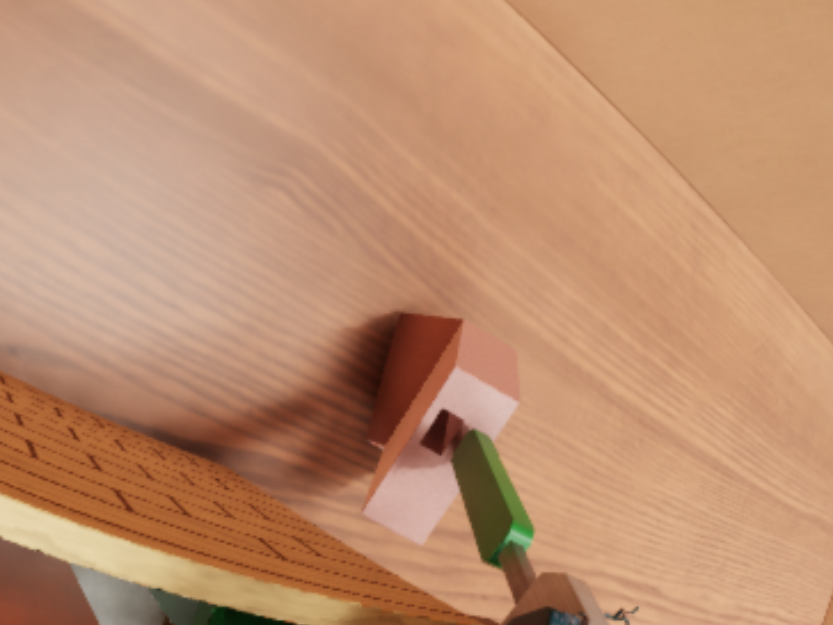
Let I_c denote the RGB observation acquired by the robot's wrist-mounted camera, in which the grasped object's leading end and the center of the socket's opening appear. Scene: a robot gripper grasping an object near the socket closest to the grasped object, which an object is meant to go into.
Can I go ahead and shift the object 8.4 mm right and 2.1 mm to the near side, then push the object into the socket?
Not yet. That move goes the wrong way. Swing the object's back end 10° left and 4° to the far side, pivoting on its leading end. Roll it 3° counterclockwise, as seen from its back end. Shift the object 8.4 mm left and 2.1 mm to the near side. Then push it straight in.
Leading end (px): (469, 446)
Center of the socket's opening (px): (441, 432)
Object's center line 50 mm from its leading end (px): (500, 526)
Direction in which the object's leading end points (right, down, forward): [-0.11, -0.06, 0.99]
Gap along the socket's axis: 2.5 mm
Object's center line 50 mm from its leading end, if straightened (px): (460, 536)
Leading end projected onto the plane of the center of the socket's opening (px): (469, 442)
